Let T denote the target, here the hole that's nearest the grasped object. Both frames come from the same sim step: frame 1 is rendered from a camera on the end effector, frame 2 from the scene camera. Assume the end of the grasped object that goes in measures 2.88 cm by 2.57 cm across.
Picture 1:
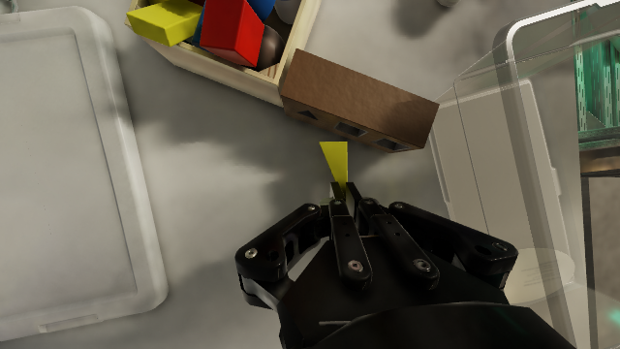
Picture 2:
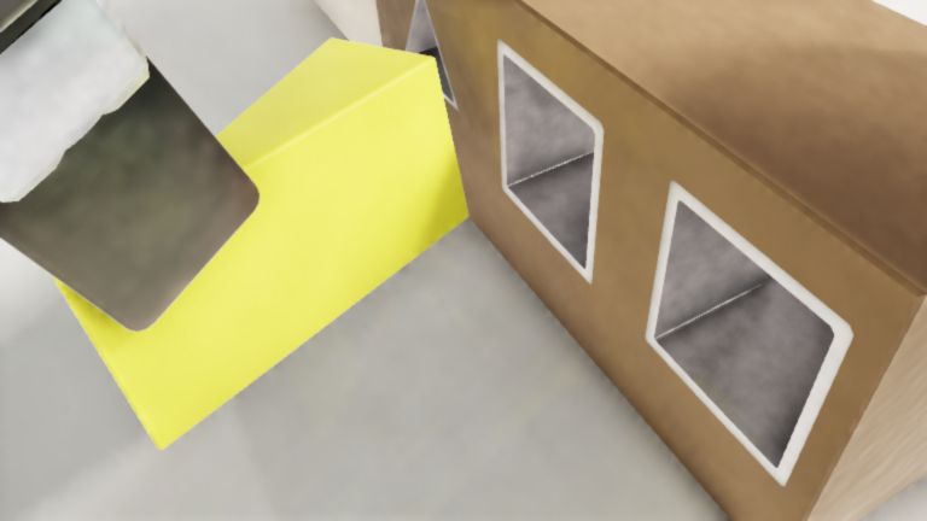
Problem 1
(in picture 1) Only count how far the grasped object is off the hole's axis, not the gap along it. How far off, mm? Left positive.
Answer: 10.6 mm

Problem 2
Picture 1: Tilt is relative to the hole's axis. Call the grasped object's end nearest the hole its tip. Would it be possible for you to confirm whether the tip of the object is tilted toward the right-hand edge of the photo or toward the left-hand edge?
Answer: It is tilted toward the left-hand edge.

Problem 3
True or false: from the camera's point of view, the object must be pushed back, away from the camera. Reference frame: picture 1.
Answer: True

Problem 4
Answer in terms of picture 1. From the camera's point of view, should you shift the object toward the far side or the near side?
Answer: The far side

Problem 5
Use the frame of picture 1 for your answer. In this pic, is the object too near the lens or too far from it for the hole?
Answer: Too near
